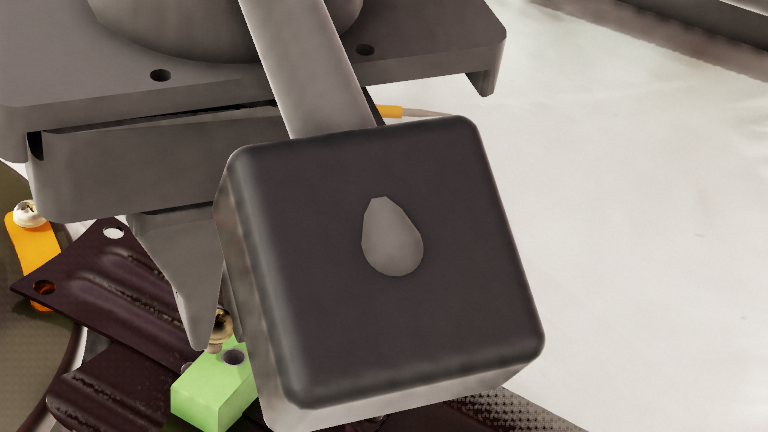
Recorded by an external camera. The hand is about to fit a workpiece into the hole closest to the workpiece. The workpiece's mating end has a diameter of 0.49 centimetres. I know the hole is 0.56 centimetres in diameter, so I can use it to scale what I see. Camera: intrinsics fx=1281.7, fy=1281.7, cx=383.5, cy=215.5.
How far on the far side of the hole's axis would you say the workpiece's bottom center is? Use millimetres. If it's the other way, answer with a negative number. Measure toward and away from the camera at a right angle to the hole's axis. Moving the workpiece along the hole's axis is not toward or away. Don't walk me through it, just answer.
0
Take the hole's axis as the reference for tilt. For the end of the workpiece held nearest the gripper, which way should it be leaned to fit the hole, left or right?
left
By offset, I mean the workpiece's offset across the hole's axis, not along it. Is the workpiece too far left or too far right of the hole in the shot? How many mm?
Left, 6 mm
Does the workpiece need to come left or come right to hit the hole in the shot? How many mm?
Right, 6 mm
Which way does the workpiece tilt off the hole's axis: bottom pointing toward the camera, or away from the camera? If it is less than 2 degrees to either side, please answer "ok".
Away
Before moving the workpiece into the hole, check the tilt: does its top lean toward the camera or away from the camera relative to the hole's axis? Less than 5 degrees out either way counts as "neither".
Toward
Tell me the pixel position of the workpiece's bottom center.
(212, 347)
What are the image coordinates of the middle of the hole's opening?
(233, 357)
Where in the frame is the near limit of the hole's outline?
(233, 365)
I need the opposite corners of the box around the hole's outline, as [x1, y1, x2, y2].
[223, 349, 244, 364]
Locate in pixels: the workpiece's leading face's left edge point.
(202, 347)
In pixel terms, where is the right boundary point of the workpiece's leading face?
(222, 348)
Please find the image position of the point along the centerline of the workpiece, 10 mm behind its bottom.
(214, 324)
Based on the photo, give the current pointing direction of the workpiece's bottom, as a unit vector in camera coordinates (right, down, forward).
[-0.16, 0.66, 0.74]
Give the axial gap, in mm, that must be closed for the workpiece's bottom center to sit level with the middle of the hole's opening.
3 mm
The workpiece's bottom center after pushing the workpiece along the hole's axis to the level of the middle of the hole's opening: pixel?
(212, 355)
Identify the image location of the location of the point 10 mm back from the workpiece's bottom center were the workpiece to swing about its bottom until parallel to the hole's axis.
(213, 320)
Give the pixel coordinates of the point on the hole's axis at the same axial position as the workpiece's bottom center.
(234, 349)
